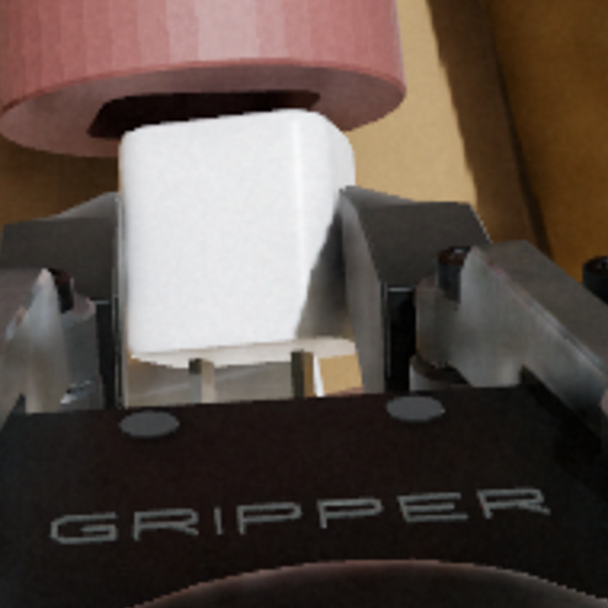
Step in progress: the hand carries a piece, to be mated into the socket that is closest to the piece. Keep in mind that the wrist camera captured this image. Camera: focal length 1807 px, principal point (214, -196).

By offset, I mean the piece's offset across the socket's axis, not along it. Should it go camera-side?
No.

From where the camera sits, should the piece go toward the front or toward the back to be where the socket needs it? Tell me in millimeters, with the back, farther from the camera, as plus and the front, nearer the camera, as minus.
+6 mm

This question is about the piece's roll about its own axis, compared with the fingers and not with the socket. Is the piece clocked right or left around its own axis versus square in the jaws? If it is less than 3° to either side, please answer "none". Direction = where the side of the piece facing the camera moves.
Left

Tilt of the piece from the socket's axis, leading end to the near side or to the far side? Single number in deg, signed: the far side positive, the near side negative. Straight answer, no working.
-1

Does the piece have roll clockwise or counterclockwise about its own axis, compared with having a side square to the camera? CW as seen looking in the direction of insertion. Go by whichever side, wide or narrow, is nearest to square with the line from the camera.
Counterclockwise

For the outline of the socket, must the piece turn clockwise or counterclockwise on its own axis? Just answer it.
Clockwise

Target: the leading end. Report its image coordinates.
(236, 131)

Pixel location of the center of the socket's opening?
(201, 115)

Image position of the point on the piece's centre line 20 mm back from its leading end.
(246, 292)

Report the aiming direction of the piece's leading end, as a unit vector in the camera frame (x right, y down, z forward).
[-0.06, -0.93, 0.37]

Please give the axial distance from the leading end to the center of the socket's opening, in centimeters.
0.4

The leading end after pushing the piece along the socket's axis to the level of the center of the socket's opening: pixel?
(234, 102)

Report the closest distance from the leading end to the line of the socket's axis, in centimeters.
0.8
